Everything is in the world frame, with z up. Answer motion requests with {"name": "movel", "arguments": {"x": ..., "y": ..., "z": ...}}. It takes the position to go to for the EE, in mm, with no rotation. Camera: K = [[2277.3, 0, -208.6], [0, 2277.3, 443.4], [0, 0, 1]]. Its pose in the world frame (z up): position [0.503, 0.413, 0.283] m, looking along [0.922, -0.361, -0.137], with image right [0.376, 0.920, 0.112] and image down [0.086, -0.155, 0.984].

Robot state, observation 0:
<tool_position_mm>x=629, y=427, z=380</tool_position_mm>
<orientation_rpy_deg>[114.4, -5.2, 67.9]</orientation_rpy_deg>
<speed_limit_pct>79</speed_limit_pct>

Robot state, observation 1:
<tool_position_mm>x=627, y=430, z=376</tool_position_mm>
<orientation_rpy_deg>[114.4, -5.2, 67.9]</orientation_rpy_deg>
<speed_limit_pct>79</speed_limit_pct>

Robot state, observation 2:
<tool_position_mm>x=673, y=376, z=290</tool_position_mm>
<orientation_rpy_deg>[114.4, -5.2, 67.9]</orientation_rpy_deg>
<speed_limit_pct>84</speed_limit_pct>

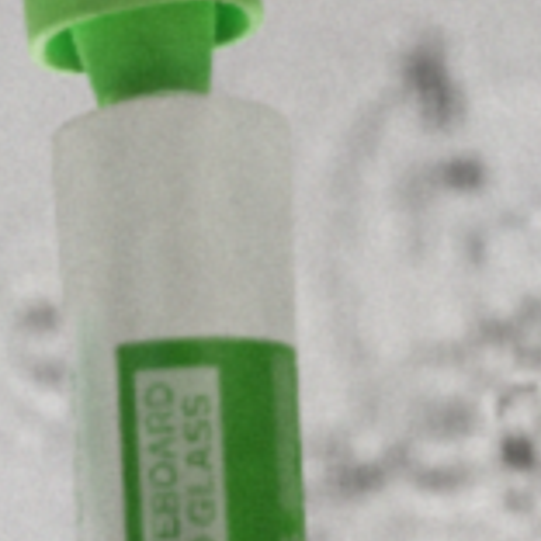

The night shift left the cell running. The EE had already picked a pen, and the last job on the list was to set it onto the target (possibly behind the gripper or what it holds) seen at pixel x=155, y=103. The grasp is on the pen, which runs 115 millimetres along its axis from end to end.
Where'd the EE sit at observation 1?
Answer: x=627, y=430, z=376
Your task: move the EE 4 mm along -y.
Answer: {"name": "movel", "arguments": {"x": 673, "y": 372, "z": 290}}
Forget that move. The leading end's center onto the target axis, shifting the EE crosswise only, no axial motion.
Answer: {"name": "movel", "arguments": {"x": 675, "y": 375, "z": 290}}
